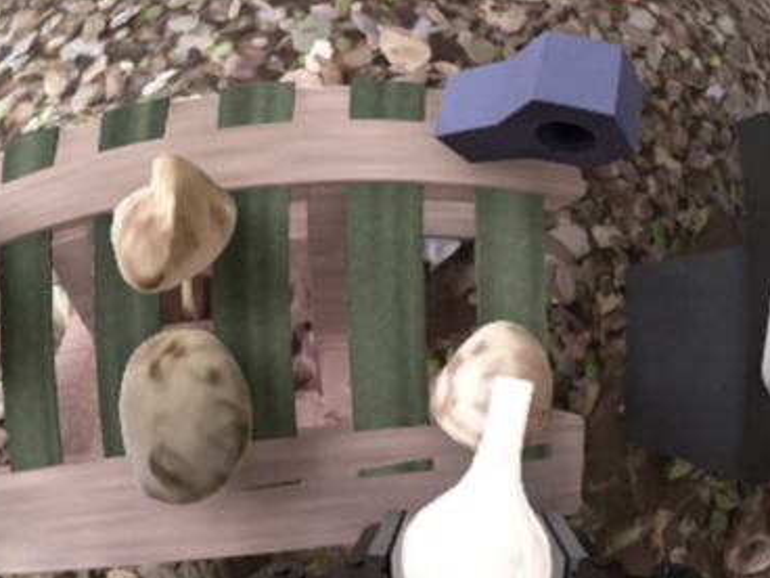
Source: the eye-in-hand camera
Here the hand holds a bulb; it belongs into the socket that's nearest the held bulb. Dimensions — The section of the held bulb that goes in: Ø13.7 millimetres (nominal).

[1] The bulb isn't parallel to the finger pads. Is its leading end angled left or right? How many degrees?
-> right, 10°

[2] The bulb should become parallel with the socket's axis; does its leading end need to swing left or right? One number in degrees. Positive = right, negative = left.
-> 0

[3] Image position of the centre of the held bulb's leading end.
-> [514, 378]

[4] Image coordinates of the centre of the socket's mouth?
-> [565, 138]

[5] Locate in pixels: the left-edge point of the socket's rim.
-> [534, 132]

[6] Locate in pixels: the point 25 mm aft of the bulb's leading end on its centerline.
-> [498, 462]

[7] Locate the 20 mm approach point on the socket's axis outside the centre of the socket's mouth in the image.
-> [556, 192]

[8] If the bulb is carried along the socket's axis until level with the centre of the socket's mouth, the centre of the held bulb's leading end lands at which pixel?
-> [558, 136]
